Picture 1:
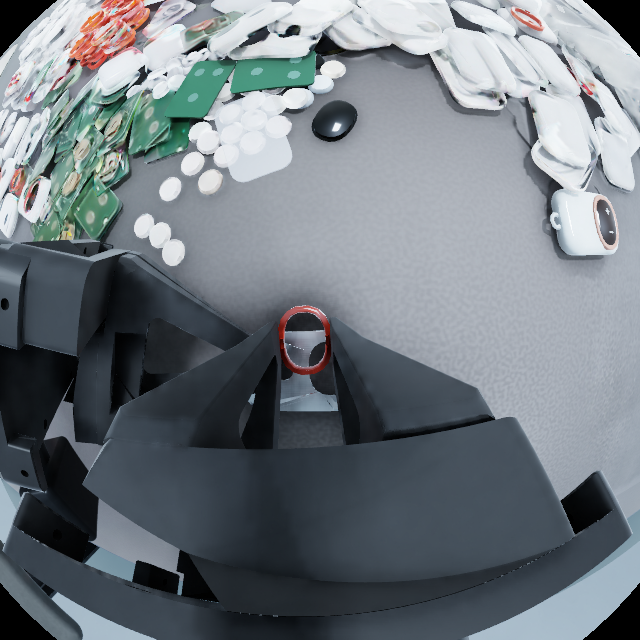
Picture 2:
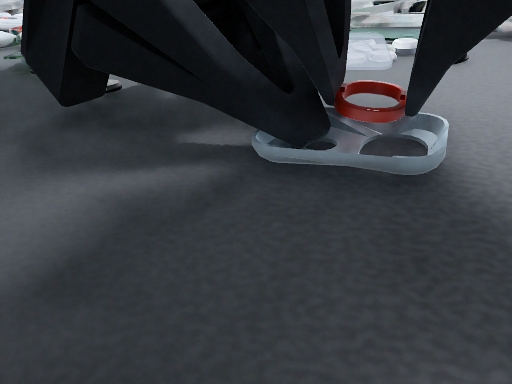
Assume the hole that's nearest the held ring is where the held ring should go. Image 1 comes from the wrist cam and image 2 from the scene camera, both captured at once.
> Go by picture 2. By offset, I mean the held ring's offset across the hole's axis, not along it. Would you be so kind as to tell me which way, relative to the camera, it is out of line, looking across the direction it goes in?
Away from the camera

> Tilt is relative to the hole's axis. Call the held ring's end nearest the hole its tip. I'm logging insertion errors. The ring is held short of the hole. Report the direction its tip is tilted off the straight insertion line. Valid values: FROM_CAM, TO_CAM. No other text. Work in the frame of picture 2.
FROM_CAM

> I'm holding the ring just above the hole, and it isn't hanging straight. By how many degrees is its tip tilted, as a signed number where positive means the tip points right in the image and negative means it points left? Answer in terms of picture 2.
-5°

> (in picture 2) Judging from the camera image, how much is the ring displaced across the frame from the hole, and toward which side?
6 mm toward the right

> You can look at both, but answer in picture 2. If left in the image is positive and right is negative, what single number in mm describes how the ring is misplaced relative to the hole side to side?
-6 mm

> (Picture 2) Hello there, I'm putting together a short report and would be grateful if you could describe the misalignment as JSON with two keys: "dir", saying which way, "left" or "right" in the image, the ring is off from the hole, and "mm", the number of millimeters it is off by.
{"dir": "right", "mm": 6}
